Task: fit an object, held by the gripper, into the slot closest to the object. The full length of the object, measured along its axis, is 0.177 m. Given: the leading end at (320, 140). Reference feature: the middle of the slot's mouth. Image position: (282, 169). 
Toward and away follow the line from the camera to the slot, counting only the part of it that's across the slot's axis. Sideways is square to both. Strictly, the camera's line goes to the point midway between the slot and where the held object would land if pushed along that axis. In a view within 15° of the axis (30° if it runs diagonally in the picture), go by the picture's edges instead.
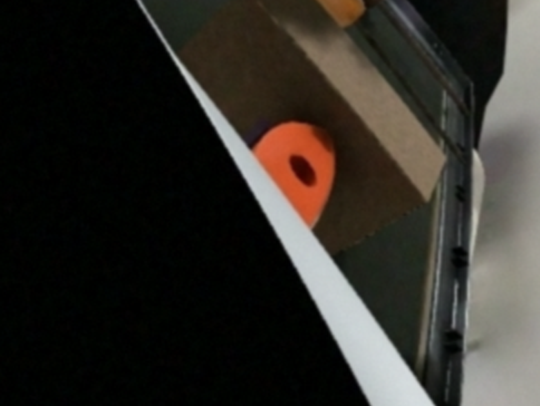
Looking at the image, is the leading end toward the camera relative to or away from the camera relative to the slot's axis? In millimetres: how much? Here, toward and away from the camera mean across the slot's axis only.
Toward, 15 mm

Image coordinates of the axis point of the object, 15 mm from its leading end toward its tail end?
(299, 164)

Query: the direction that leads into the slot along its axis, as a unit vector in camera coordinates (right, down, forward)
[0.47, -0.59, 0.66]

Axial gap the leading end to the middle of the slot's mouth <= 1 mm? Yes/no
Yes

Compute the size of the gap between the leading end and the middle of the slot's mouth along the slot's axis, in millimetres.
0 mm

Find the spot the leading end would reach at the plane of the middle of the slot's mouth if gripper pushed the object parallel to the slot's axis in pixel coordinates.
(320, 140)

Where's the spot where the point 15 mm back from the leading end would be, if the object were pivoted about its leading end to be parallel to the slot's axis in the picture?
(301, 164)
